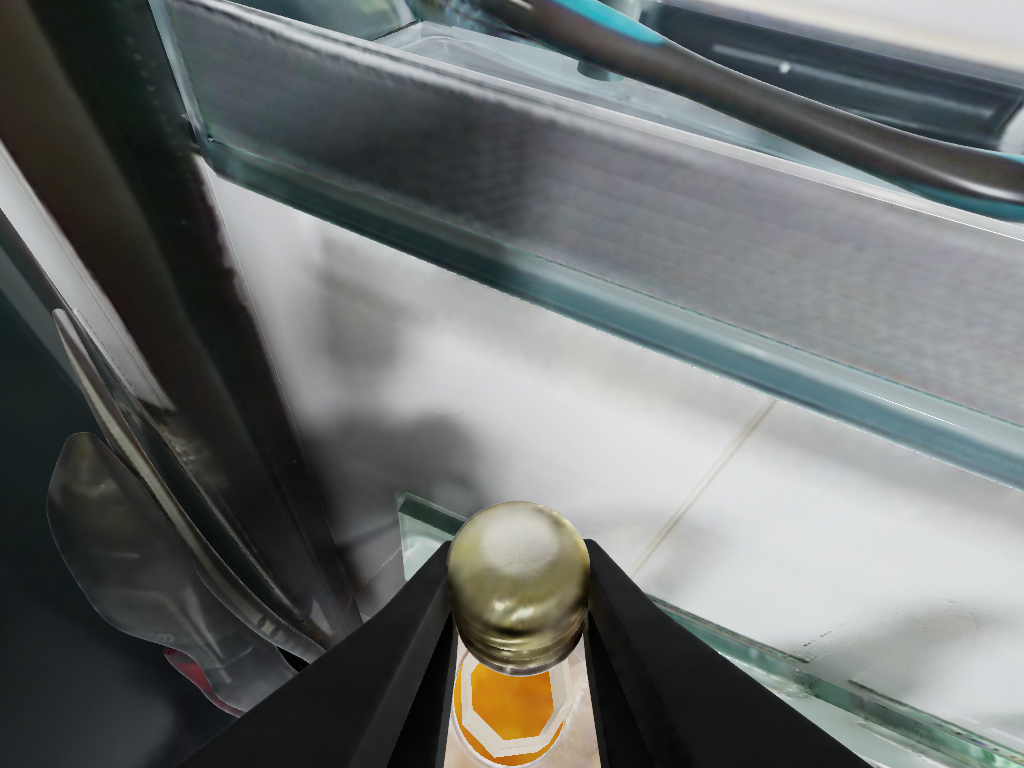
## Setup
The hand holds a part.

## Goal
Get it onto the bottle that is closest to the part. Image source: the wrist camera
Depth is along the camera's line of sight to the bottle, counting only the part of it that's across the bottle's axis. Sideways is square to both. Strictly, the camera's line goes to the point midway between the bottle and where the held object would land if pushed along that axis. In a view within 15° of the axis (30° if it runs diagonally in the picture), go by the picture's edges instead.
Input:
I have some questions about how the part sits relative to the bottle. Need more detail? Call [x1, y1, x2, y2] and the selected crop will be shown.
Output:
[220, 318, 670, 768]
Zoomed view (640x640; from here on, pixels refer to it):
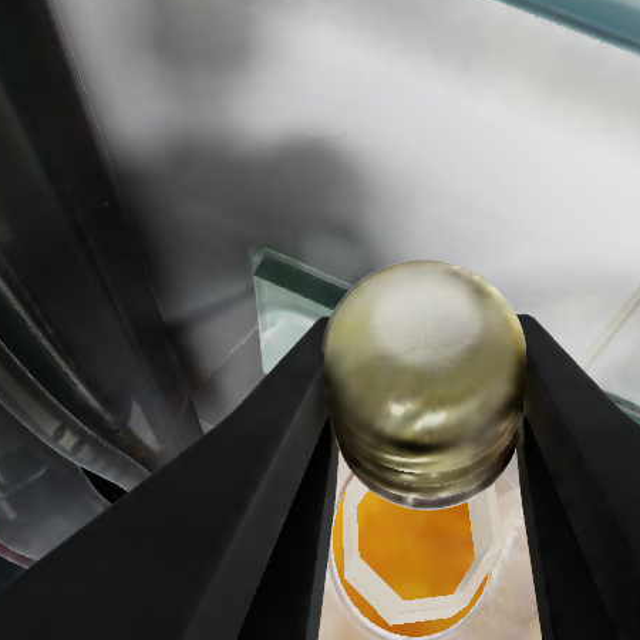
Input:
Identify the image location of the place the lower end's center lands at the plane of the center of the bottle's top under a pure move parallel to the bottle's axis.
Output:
(423, 413)
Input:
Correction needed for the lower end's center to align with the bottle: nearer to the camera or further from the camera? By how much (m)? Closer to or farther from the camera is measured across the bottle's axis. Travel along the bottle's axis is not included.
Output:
0.0122 m nearer
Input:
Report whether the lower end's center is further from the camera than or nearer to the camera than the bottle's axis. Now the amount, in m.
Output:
0.0122 m further
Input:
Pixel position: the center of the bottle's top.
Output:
(424, 513)
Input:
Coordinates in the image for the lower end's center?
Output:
(427, 404)
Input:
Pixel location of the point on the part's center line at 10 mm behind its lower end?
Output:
(427, 374)
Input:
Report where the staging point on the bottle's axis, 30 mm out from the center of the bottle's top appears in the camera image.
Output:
(459, 455)
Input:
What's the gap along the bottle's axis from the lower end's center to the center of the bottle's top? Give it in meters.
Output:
Can't tell exactly when looking along the axis: probably 0.0020 to 0.0140 m. A look from the side would help.
